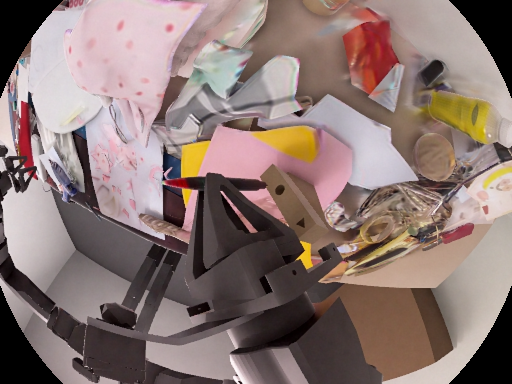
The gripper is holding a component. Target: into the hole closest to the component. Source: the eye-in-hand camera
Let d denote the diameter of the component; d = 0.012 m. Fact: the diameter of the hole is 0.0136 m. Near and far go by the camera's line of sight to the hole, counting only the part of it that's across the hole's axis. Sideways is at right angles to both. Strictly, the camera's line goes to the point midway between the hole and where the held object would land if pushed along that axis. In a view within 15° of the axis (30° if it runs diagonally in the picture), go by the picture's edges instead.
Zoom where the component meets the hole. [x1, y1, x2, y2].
[210, 140, 310, 240]
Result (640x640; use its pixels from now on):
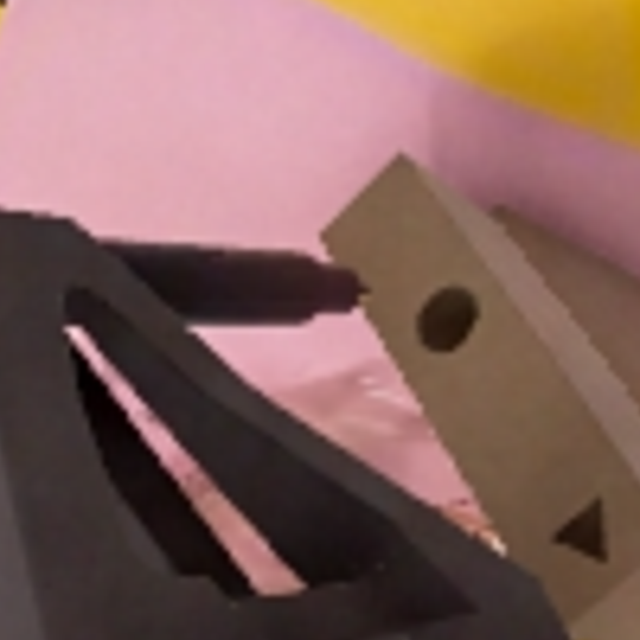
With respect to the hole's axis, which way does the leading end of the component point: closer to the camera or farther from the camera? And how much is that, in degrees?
Farther, 12°
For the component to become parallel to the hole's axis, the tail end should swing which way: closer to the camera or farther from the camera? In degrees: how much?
Farther, 12°
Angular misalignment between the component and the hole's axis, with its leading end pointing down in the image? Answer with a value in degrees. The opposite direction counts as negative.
-17
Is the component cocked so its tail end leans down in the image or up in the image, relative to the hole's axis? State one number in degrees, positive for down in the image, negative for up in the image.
17
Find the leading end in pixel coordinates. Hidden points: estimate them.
(367, 290)
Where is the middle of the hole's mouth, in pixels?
(447, 319)
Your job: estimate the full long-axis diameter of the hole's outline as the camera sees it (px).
74 px
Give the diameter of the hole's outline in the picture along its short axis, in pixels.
55 px
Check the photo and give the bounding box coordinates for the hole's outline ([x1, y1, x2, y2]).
[417, 285, 477, 353]
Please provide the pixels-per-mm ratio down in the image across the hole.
5.4
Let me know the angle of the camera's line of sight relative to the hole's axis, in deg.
42°
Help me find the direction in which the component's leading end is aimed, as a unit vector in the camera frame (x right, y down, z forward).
[0.66, -0.01, 0.75]
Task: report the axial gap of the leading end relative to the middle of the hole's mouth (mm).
22.3 mm
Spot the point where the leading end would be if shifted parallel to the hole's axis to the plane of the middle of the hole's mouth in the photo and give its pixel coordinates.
(441, 335)
